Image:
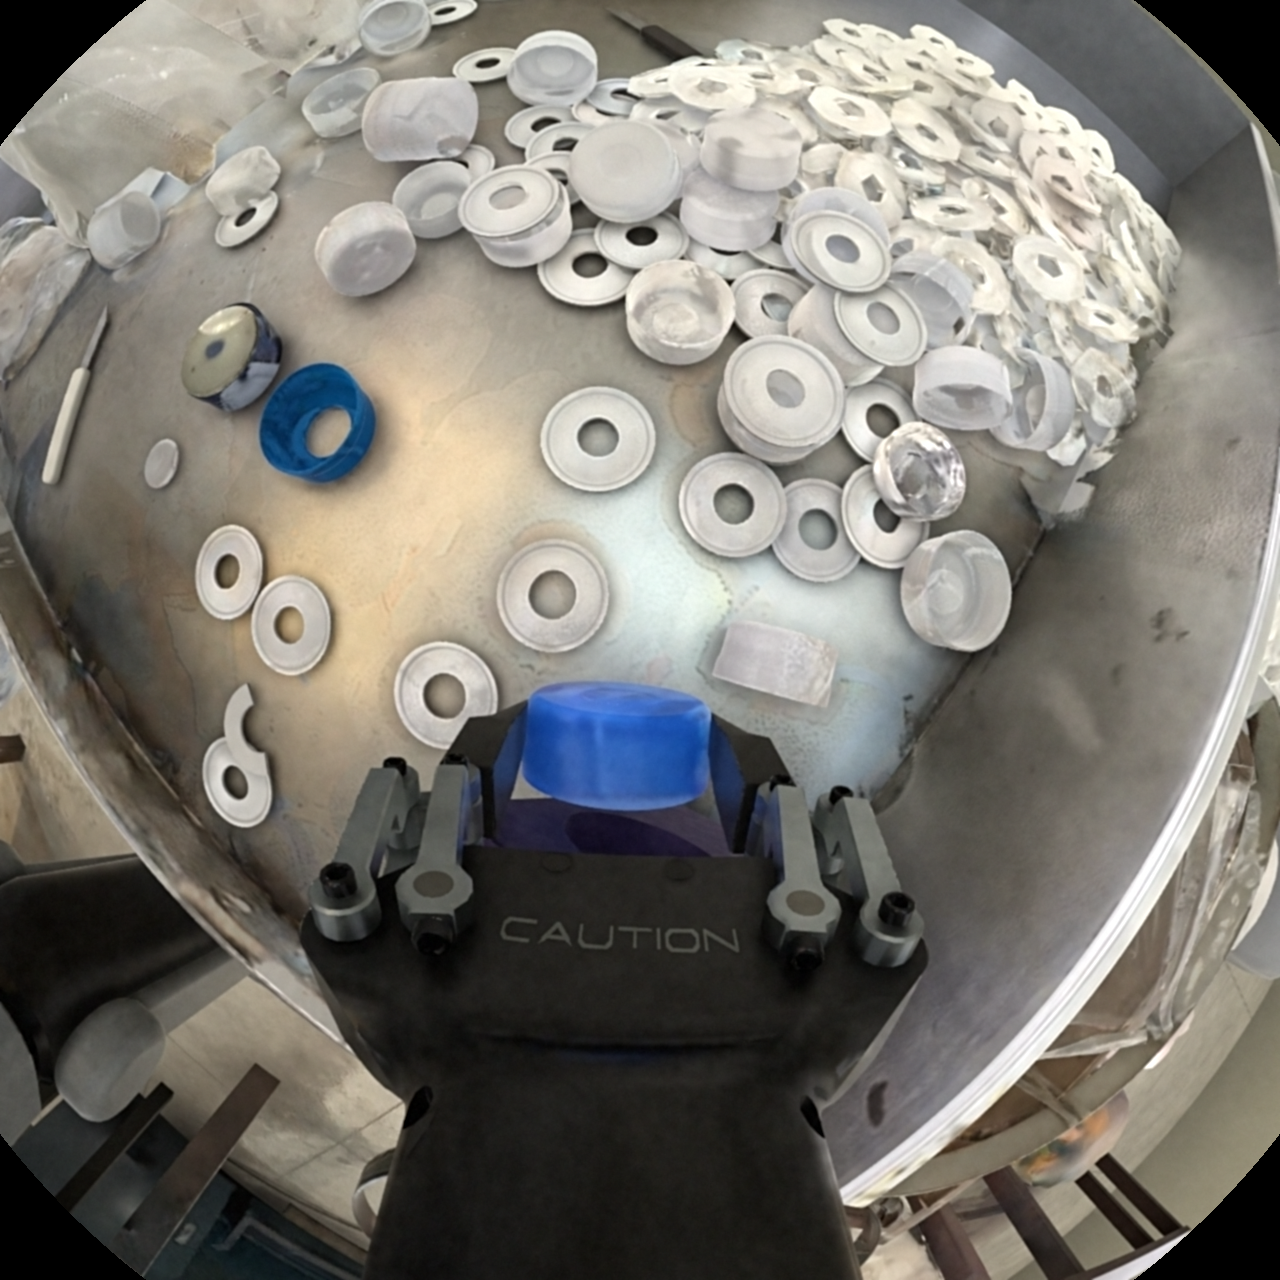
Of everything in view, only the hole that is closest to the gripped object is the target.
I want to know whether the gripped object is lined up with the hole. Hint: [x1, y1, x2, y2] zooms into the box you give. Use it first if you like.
[280, 520, 850, 1090]
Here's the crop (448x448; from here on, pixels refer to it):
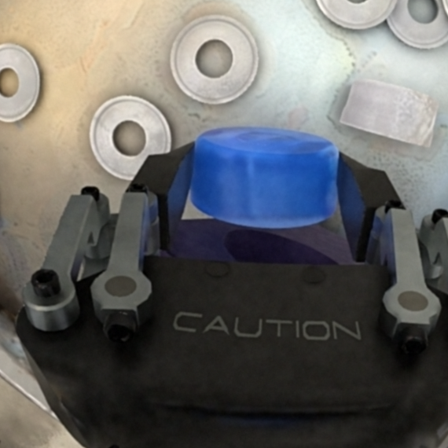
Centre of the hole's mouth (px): [289, 260]
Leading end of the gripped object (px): [262, 200]
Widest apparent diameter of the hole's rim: 140 px
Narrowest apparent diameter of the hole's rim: 47 px
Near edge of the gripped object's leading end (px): [250, 227]
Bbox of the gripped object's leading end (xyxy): [189, 178, 335, 228]
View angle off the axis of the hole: 70°
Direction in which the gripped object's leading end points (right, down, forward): [-0.08, 0.99, 0.09]
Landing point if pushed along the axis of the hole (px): [243, 251]
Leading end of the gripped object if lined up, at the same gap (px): [309, 211]

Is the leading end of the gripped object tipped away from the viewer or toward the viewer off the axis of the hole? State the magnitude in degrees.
Away, 7°

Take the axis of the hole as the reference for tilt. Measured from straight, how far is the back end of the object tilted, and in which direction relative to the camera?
7°, toward the camera

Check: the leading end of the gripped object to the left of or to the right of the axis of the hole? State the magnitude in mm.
Left, 19.4 mm

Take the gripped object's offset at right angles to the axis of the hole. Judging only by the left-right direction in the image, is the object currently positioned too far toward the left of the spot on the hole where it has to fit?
Yes

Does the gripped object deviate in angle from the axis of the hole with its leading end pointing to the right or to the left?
Right

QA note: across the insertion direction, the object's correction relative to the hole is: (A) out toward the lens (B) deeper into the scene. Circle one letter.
B

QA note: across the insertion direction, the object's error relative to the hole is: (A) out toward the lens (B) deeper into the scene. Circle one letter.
A
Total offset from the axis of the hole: 22.2 mm
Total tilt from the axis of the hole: 17°
